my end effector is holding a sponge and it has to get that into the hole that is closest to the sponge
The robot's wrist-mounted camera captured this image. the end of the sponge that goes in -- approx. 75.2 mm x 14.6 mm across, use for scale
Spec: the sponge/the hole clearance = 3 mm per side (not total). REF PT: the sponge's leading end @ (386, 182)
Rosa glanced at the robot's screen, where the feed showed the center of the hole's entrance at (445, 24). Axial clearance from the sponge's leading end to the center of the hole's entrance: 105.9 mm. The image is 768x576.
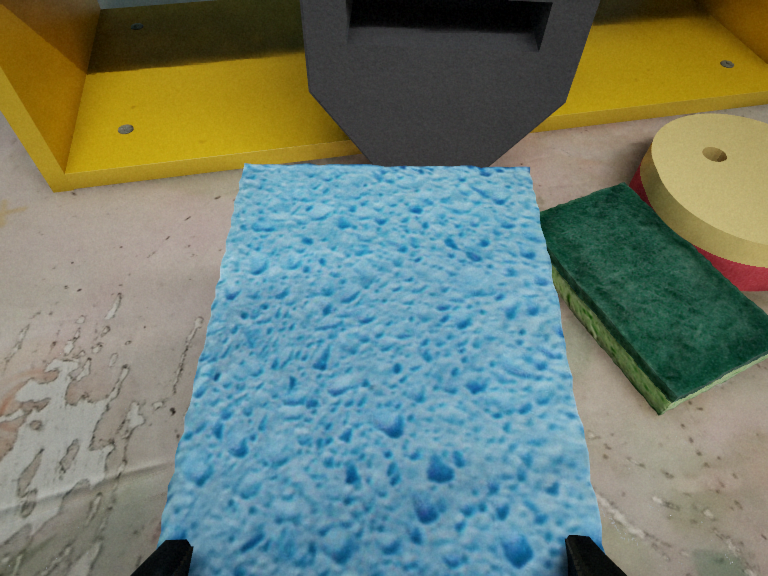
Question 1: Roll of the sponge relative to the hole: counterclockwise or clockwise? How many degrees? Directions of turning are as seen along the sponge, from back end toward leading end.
1 degree counterclockwise
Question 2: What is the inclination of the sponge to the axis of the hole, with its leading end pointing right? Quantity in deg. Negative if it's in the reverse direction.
-1
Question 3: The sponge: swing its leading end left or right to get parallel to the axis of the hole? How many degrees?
1 degree right
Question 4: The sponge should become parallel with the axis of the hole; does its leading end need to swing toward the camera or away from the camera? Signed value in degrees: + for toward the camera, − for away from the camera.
-3
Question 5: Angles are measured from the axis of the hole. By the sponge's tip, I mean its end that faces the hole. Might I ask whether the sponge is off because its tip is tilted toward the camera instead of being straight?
Yes
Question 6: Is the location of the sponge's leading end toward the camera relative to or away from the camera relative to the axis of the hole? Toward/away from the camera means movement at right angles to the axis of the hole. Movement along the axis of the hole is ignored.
toward
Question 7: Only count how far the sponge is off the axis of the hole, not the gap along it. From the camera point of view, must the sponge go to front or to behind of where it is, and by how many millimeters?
To behind, 11.2 mm
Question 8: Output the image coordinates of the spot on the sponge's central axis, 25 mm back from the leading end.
(384, 254)
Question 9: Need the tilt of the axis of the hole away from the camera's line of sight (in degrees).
27
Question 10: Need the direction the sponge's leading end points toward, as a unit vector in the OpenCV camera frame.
[0.01, -0.83, 0.56]
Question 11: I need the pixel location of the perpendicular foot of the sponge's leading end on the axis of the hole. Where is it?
(458, 210)
